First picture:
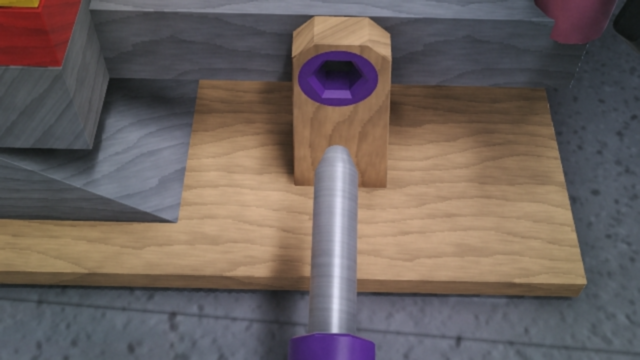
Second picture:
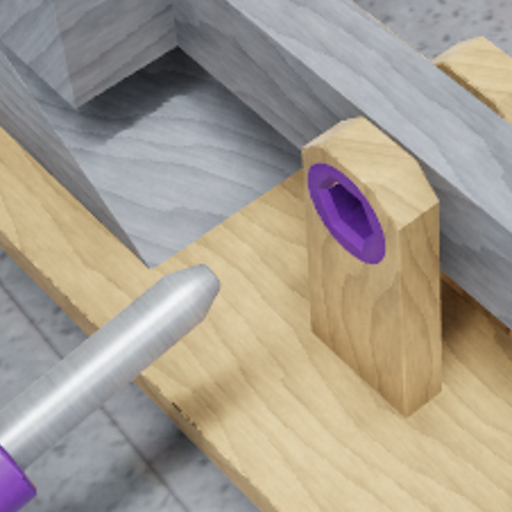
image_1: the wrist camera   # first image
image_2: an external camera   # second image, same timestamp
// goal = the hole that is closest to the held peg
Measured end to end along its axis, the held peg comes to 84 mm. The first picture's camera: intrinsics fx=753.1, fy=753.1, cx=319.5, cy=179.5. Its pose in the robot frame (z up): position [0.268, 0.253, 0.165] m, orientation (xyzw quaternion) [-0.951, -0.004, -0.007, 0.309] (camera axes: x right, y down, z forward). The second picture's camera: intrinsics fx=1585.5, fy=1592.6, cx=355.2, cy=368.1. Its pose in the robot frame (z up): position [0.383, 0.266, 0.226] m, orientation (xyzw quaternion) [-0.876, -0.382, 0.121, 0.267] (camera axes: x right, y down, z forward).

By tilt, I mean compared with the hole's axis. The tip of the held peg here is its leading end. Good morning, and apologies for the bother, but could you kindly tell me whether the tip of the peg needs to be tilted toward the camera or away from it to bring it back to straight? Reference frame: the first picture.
Away
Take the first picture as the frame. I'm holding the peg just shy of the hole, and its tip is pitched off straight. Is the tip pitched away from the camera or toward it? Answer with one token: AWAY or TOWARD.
TOWARD
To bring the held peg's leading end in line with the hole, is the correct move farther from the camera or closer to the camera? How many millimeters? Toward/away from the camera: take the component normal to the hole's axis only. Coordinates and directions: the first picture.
7 mm farther
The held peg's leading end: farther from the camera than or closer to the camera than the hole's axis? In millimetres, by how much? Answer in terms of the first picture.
7 mm closer
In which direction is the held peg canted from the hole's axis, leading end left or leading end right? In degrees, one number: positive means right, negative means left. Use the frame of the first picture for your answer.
1.1
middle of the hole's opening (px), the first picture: (338, 79)
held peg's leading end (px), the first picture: (337, 149)
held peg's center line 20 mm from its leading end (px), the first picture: (334, 250)
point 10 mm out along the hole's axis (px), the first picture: (337, 114)
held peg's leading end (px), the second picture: (212, 274)
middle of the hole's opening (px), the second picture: (347, 213)
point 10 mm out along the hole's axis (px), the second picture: (295, 250)
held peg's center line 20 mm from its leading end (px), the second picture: (98, 369)
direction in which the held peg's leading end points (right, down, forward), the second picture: [0.74, -0.64, 0.21]
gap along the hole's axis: 24 mm
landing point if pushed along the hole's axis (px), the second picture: (345, 182)
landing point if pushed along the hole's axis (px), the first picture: (337, 56)
